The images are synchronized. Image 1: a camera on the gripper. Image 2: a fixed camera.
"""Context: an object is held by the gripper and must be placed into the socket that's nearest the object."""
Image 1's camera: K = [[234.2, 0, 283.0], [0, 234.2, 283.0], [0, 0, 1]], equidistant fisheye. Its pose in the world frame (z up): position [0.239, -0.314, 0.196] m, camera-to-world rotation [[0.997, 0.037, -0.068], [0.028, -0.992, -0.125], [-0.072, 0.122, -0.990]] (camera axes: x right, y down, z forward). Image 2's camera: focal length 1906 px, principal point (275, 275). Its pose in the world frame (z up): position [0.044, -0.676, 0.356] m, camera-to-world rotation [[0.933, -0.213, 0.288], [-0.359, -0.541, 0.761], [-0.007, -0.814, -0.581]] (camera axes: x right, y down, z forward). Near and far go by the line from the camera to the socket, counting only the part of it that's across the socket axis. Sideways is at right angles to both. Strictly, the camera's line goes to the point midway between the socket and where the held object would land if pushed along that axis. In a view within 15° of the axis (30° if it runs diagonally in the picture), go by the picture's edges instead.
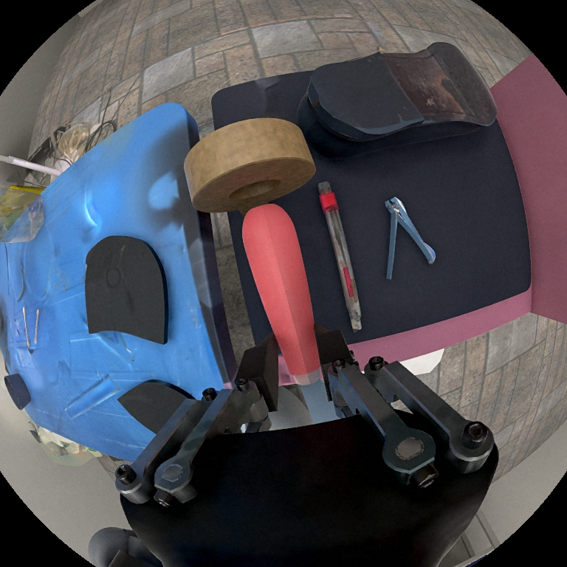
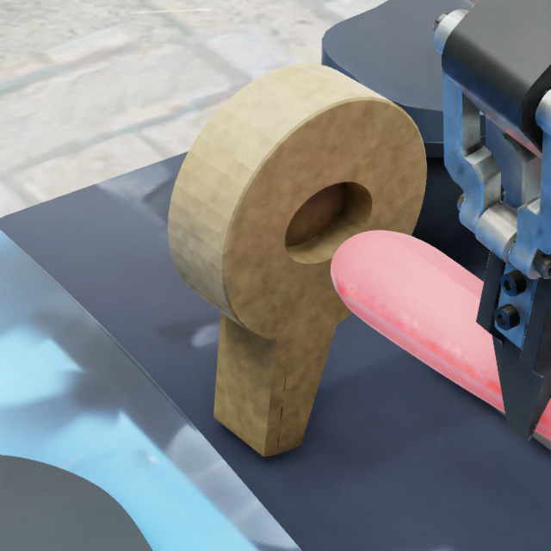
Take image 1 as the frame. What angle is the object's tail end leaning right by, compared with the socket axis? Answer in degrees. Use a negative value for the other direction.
-1
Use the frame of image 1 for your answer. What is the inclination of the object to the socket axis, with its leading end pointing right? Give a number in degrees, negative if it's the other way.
1
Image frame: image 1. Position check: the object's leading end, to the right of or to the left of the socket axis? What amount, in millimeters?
0.3 mm right
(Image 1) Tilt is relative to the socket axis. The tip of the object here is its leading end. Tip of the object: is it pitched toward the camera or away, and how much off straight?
Away, 2°
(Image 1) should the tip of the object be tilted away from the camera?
no
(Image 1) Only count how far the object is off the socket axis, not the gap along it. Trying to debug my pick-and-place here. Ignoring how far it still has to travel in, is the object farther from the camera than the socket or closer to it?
Farther
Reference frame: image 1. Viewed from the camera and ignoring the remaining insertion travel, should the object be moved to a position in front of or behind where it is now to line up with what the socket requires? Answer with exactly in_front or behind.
in_front
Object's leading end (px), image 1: (261, 207)
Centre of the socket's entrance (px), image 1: (255, 189)
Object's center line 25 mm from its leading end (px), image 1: (272, 247)
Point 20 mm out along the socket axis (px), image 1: (264, 221)
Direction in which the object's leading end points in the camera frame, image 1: [-0.28, -0.96, -0.06]
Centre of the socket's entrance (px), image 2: (329, 223)
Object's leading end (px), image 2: (353, 254)
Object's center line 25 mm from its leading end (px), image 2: (416, 293)
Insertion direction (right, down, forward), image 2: [-0.64, -0.44, 0.63]
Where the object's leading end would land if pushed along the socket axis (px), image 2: (328, 237)
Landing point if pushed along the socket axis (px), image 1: (256, 191)
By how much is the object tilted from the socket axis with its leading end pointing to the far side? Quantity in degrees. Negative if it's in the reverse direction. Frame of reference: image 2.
2
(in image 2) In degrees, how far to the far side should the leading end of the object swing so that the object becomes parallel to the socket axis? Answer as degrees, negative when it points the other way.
-2
